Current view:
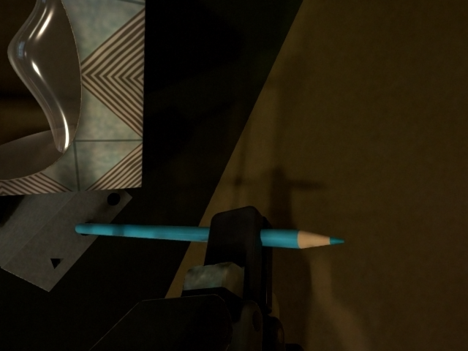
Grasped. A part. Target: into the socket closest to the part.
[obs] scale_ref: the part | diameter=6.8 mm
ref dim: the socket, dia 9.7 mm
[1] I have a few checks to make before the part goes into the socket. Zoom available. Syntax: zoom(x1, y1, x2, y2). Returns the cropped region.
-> zoom(30, 170, 130, 270)
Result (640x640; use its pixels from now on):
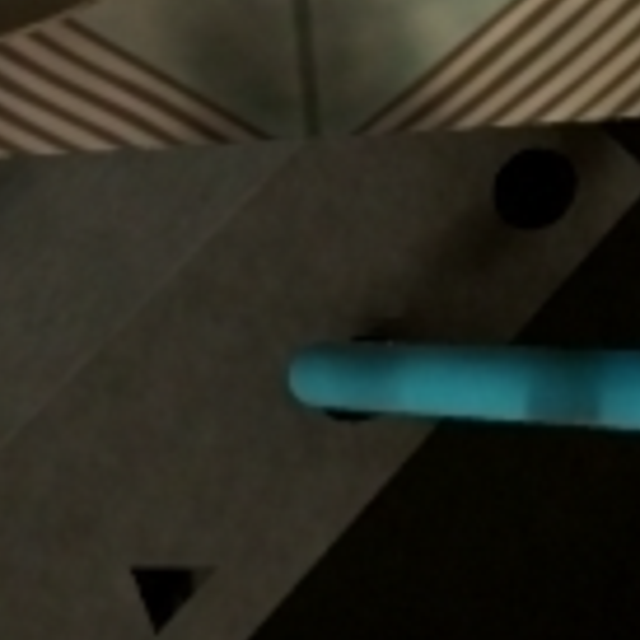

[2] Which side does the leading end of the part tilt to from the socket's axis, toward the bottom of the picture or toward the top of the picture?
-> down

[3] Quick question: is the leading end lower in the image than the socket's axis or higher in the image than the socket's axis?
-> higher

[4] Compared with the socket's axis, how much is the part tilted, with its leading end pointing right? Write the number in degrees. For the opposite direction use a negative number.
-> -12

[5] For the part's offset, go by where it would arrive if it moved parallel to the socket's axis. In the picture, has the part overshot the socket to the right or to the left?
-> It has overshot to the left.
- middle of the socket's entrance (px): [361, 379]
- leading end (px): [317, 373]
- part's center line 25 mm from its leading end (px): [449, 380]
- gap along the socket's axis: 2.0 mm
